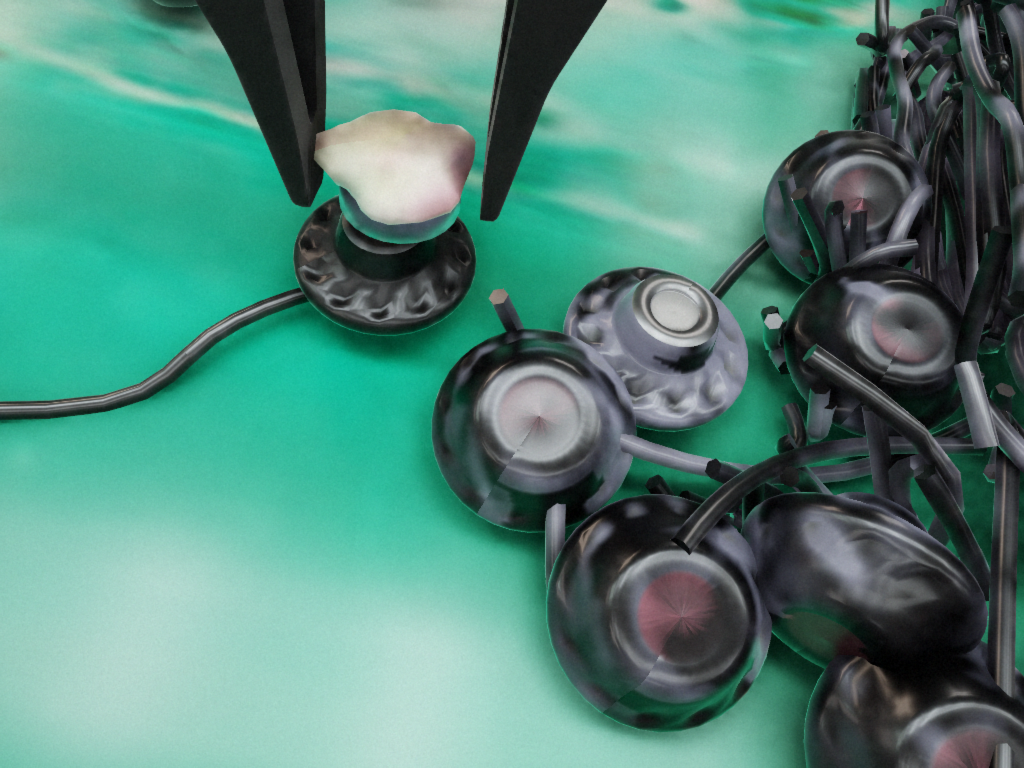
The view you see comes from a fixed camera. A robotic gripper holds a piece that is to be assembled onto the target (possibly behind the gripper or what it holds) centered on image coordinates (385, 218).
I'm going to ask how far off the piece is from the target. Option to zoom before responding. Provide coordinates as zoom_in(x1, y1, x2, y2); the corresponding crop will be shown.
zoom_in(290, 60, 520, 290)
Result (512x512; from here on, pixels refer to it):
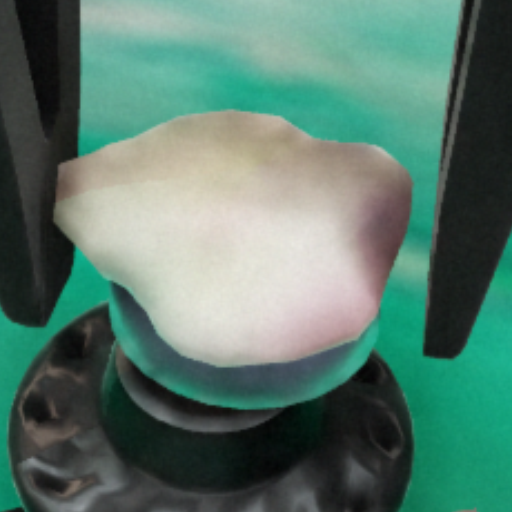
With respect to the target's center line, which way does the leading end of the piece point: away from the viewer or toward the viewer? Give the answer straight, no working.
Toward
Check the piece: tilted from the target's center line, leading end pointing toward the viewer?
Yes
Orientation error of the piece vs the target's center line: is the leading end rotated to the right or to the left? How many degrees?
Left, 1°
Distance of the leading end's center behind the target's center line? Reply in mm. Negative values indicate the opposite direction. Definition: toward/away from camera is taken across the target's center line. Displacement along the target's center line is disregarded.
1.6
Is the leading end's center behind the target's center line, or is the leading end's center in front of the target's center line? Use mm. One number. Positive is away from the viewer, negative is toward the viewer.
1.6
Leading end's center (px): (246, 309)
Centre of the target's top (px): (212, 353)
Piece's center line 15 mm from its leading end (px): (247, 178)
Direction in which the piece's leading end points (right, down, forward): [-0.14, 0.53, 0.84]
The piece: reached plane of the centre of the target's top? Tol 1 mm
No
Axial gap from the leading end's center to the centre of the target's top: 4.4 mm
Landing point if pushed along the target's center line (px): (246, 341)
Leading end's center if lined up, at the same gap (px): (211, 321)
